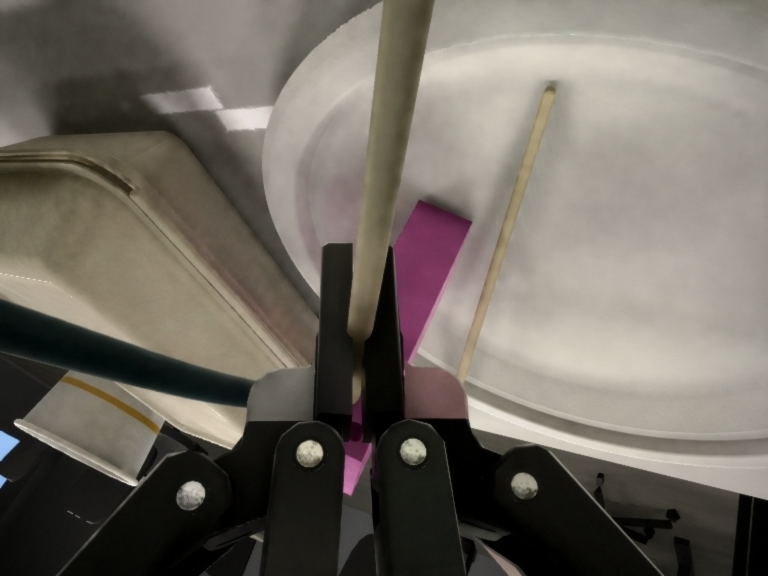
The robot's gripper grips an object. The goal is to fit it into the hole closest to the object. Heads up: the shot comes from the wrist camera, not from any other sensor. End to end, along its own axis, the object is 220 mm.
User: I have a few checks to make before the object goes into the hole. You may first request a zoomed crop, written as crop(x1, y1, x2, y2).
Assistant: crop(260, 340, 390, 470)
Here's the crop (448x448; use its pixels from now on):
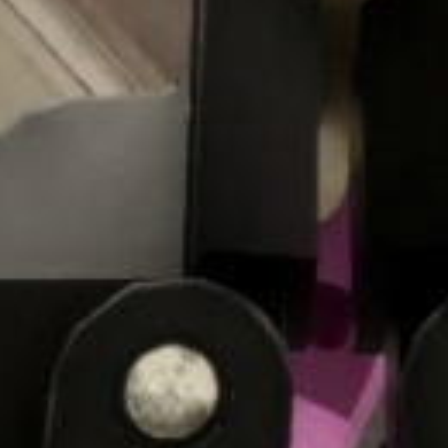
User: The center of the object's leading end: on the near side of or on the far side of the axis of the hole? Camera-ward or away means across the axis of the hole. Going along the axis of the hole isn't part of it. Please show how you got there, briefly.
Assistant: Leading end at (310, 189), hole at (324, 315)
Gap along the axis ≈ 22.8 mm
Pushed straight in, it lands at (296, 278)
Its miss has a component of 30.7 px to the far side
Scale that way ≈ 11.97 px/mm
Offset = 30.7 / 11.97 = 2.6 mm
Final answer: Far side
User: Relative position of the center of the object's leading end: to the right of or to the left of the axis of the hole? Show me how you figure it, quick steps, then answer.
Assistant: Leading end at (310, 189), hole at (324, 315)
Gap along the axis ≈ 22.8 mm
Pushed straight in, it lands at (296, 278)
Its miss has a component of 34.3 px left
Scale that way ≈ 12.1 px/mm
Offset = 34.3 / 12.1 = 2.8 mm
Final answer: Left
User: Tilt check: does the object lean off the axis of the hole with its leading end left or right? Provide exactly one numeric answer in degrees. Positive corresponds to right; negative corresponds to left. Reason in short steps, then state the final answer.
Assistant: Leading end at (310, 189)
20 mm back along its center line: (325, 94)
If it were straight, that would be at (327, 88)
The difference has a component of 1.1 px left
At about 15.56 px/mm, that's 1.1 / 15.56 = 0.1 mm
Its tail end leans asin(0.1 / 20) = 0° that way
Final answer: 0
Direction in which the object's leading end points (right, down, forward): [-0.10, 0.47, 0.88]
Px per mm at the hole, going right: 12.1
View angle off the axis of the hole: 16 degrees
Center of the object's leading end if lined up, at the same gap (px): (342, 230)
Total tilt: 1 degree
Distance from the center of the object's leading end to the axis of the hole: 3.8 mm
